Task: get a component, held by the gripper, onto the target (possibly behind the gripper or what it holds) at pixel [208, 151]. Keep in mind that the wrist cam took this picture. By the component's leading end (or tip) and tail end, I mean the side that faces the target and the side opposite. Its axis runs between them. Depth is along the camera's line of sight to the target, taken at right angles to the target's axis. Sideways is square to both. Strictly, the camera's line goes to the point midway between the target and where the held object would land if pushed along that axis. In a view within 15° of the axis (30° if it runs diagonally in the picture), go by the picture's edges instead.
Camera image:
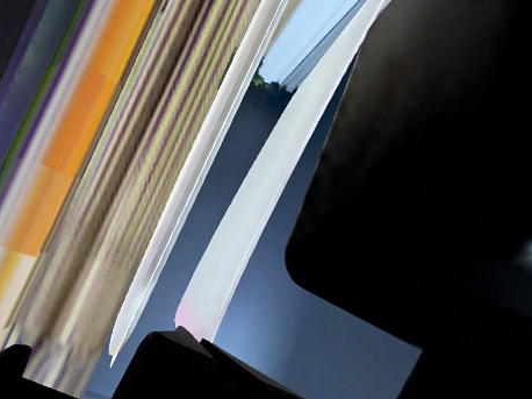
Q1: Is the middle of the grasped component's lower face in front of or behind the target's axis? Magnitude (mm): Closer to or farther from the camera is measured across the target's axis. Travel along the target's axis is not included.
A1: Hard to tell from this view: somewhere between 1.0 mm behind and 29.0 mm behind. I'd look again from closer, or from another side.
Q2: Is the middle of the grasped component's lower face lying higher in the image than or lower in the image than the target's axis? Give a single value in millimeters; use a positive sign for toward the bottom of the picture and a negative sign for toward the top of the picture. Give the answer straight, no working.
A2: 13.3
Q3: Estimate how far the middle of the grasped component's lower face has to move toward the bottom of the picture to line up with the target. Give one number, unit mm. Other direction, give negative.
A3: -13.3
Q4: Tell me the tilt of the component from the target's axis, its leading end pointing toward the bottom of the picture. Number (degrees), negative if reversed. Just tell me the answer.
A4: 0.3
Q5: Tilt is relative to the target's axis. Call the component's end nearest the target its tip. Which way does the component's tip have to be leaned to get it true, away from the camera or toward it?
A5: Toward
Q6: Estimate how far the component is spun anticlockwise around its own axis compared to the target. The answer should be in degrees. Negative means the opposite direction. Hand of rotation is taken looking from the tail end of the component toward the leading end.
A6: 3.6
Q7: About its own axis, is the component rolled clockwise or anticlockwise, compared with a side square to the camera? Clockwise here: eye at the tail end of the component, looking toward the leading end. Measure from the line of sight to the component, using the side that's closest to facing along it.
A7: Clockwise
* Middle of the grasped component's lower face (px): x=241, y=201
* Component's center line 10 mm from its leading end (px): x=255, y=209
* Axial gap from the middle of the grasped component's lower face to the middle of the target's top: 32.3 mm
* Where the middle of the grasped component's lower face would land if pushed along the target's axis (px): x=194, y=174
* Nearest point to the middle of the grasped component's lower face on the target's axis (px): x=260, y=183
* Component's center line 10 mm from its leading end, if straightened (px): x=254, y=208
